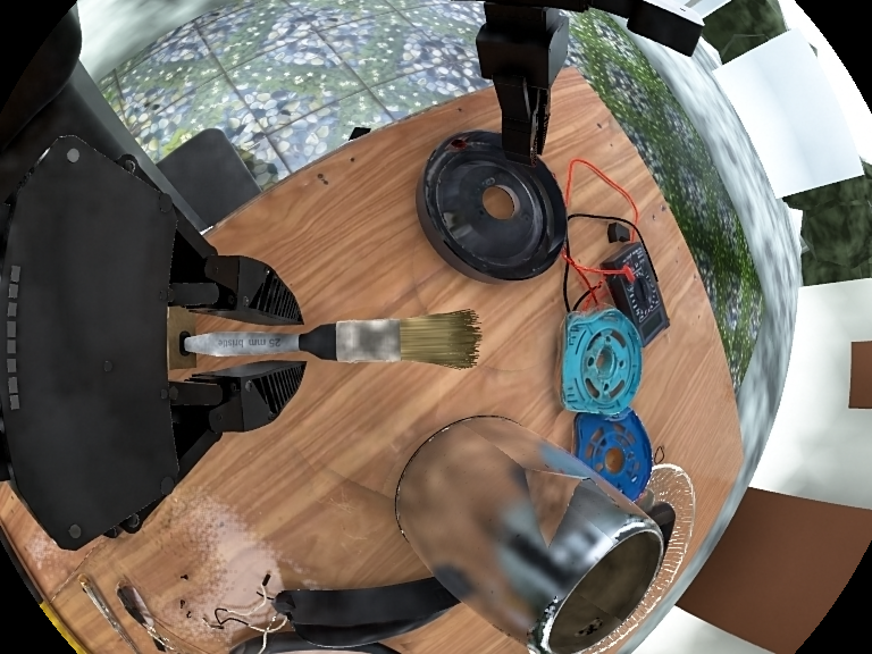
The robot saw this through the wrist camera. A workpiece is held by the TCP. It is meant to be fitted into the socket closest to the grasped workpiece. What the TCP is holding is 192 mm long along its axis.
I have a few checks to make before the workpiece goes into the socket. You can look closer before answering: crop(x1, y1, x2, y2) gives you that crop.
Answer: crop(130, 280, 250, 400)
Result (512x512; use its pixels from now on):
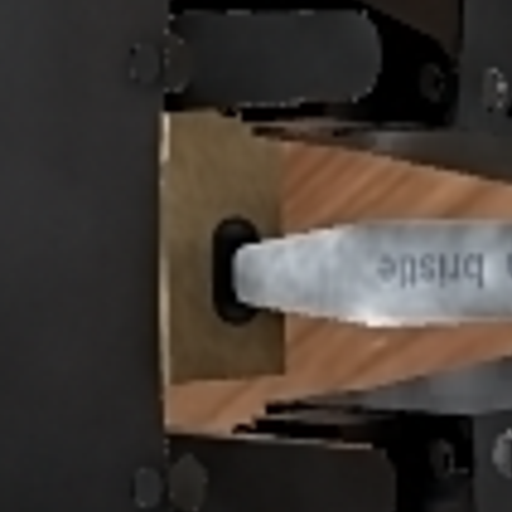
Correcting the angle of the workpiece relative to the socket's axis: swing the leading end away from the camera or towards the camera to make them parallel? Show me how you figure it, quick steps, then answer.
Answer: Leading end at (247, 274)
50 mm back along its center line: (472, 271)
If it were straight, that would be at (446, 268)
The difference has a component of 26.8 px away from the camera
At about 4.82 px/mm, that's 26.8 / 4.82 = 5.6 mm
Its tail end leans asin(5.6 / 50) = 6° that way, so its leading end points towards the camera
Answer: away
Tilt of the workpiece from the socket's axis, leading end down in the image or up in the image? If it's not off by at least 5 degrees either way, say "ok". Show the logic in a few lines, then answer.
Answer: Leading end at (247, 274)
50 mm back along its center line: (472, 271)
If it were straight, that would be at (446, 268)
The difference has a component of 4.1 px down in the image
At about 7.21 px/mm, that's 4.1 / 7.21 = 0.6 mm
Its tail end leans asin(0.6 / 50) = 1° that way, so its leading end points up in the image
Answer: ok
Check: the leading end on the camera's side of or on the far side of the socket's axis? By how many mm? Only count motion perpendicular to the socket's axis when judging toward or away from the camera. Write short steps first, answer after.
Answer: Leading end at (247, 274), socket at (236, 270)
Gap along the axis ≈ 3.1 mm
Pushed straight in, it lands at (237, 274)
Its miss has a component of 0.7 px away from the camera
Scale that way ≈ 4.64 px/mm
Offset = 0.7 / 4.64 = 0.2 mm
Answer: far side, 0.2 mm
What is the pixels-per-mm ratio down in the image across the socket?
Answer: 6.3
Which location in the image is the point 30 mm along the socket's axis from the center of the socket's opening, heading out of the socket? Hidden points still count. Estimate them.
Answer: (345, 267)
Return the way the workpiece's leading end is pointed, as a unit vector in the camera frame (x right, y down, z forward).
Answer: [-1.00, 0.03, 0.09]
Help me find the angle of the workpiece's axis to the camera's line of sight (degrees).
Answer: 42 degrees
